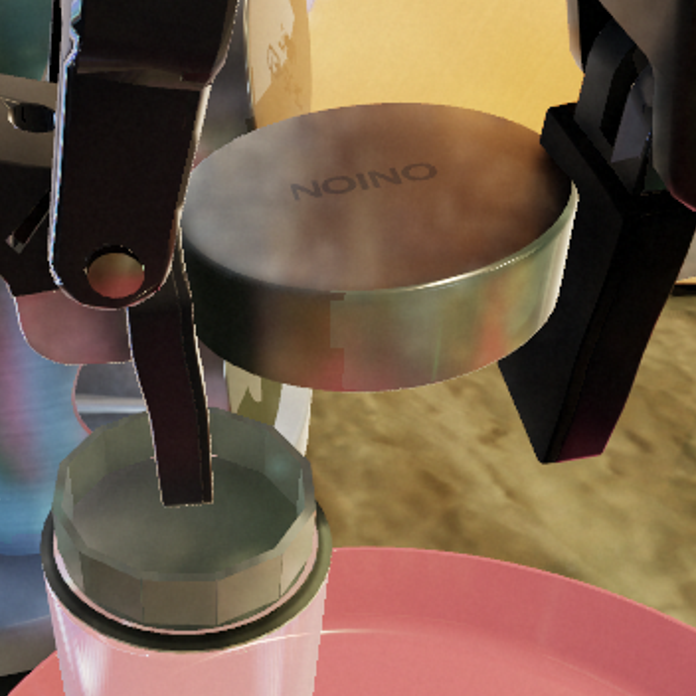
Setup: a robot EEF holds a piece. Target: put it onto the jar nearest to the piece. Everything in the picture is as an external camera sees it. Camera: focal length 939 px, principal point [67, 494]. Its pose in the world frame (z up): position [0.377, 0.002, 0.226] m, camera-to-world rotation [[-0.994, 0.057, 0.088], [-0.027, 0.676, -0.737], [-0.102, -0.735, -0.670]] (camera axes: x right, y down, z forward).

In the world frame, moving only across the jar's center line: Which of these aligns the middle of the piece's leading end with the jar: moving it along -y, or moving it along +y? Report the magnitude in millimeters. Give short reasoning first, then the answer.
Move right ≈ -21.7 mm, along [-0.99, 0.15, 0.00]
Move farther from the camera ≈ -6.6 mm, along [-0.15, -0.99, 0.00]
y: -21.7 × 0.15 + -6.6 × -0.99 = 3.3 mm
Answer: +y, 3.3 mm
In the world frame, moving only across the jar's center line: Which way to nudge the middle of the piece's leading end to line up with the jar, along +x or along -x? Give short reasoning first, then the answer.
Move right ≈ -21.7 mm, along [-0.99, 0.15, 0.00]
Move farther from the camera ≈ -6.6 mm, along [-0.15, -0.99, 0.00]
x: -21.7 × -0.99 + -6.6 × -0.15 = 22.5 mm
Answer: +x
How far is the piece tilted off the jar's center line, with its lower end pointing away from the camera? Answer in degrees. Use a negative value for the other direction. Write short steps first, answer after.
If it were straight, the piece would be seen about 60° from end-on
It's seen about 57° from end-on
Its tail end leans 60 - 57 = 3° closer to the camera, so its lower end points farther from the camera
Answer: 3
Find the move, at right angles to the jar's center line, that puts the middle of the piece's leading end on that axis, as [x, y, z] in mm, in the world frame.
[22.4, 3.1, 0.0]
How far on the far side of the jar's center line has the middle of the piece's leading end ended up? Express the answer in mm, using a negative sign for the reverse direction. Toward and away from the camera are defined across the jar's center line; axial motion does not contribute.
6.6
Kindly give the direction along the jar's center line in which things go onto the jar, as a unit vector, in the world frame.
[0.00, 0.00, -1.00]
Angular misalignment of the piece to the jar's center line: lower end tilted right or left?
right
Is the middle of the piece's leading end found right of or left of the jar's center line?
right
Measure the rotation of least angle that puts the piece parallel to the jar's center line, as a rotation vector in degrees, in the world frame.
[2, -5, 0]
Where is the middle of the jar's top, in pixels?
[182, 485]
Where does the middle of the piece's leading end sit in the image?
[360, 280]
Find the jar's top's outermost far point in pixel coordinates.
[193, 405]
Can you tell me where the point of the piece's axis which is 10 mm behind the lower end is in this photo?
[363, 205]
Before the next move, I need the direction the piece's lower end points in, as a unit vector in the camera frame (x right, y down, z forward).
[0.19, 0.70, 0.69]
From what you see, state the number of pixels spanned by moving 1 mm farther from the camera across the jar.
4.7
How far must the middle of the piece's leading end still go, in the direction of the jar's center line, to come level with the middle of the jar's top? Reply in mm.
29.2 mm
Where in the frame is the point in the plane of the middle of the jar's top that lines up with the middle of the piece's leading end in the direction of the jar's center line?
[338, 461]
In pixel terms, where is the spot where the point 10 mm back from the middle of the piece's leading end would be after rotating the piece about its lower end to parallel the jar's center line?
[369, 203]
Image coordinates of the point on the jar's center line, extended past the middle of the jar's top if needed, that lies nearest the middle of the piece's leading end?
[177, 307]
